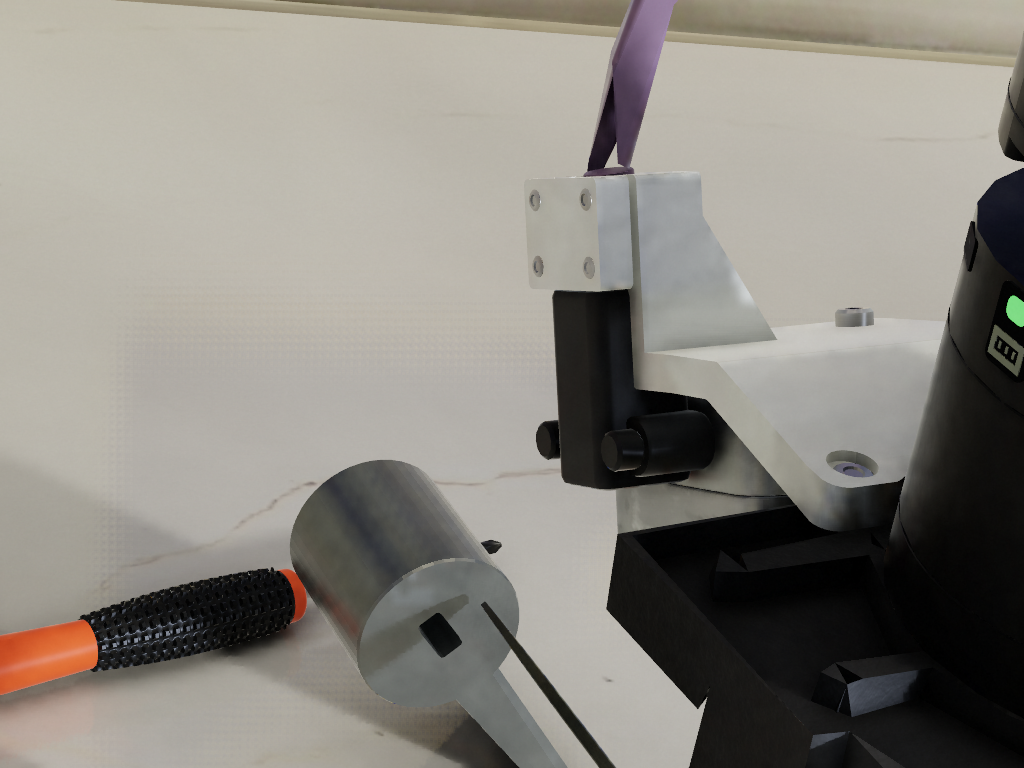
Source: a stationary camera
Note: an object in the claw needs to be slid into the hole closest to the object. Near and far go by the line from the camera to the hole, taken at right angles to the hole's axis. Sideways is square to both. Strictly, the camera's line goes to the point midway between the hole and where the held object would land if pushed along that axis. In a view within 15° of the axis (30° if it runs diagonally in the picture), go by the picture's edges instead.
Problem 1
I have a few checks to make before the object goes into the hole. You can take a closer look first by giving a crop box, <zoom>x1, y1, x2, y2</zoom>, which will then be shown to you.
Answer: <zoom>350, 470, 610, 730</zoom>
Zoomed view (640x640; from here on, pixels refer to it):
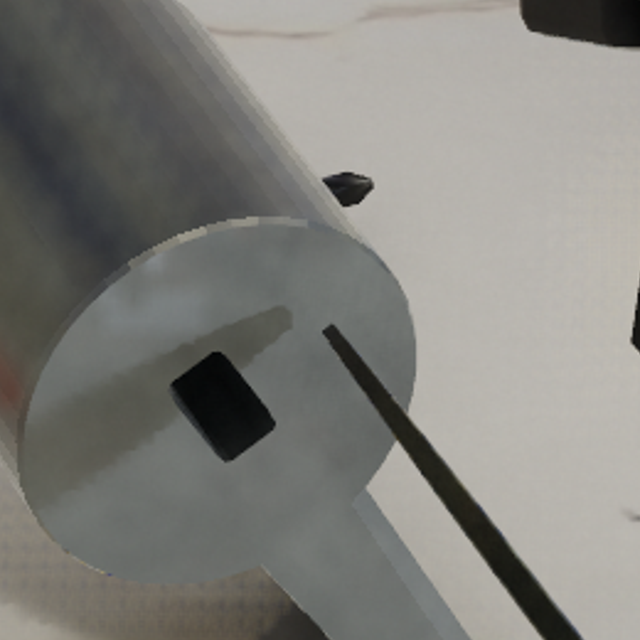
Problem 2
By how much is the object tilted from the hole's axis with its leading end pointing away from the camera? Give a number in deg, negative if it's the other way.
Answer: -3
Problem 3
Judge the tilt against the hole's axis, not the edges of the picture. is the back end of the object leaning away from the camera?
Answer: yes
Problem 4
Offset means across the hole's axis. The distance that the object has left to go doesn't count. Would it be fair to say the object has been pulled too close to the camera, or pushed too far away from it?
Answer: pulled
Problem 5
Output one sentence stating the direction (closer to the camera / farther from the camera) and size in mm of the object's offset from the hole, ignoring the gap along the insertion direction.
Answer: The object is 3.1 mm closer to the camera.
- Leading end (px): (331, 332)
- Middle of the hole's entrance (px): (222, 406)
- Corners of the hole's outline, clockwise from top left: (163, 388), (218, 346), (280, 424), (225, 466)
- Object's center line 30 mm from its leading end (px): (519, 582)
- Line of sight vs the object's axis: 44°
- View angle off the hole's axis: 41°
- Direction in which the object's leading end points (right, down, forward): [-0.42, -0.49, 0.76]
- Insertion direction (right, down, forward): [-0.40, -0.46, 0.79]
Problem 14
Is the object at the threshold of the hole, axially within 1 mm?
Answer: No
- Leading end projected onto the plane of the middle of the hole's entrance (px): (309, 302)
